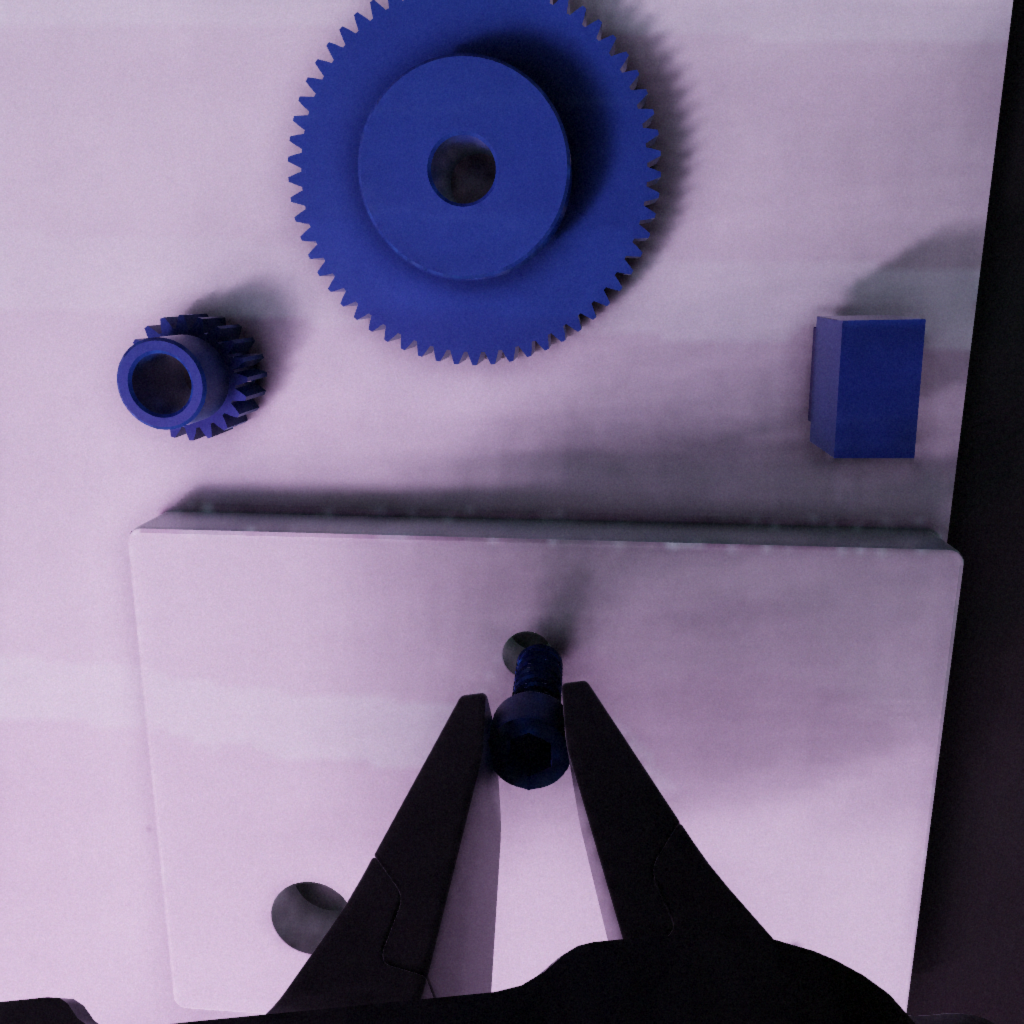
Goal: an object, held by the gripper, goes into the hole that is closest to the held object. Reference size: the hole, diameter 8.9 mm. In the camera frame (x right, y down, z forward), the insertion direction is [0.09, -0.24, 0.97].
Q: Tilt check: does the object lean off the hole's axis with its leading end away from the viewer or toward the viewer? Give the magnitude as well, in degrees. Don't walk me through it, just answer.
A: Toward, 5 degrees
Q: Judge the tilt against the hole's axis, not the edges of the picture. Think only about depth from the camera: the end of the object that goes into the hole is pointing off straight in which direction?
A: Toward the camera
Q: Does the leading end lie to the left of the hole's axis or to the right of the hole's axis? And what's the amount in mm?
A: Right, 2.4 mm
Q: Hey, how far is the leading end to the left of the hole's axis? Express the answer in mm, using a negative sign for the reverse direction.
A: -2.4
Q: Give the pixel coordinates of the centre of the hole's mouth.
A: [527, 655]
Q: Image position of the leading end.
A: [539, 663]
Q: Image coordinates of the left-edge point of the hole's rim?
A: [503, 651]
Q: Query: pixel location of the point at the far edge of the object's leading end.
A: [536, 683]
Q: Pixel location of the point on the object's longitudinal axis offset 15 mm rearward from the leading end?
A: [534, 706]
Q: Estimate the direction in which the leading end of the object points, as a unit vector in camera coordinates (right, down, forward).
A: [0.08, -0.32, 0.94]
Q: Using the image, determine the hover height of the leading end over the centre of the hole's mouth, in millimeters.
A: 2.9 mm
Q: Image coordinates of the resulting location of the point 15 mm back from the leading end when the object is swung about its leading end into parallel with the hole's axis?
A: [534, 699]
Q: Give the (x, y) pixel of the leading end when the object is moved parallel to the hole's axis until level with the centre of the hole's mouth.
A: [540, 656]
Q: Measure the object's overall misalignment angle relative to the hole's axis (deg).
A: 5 degrees
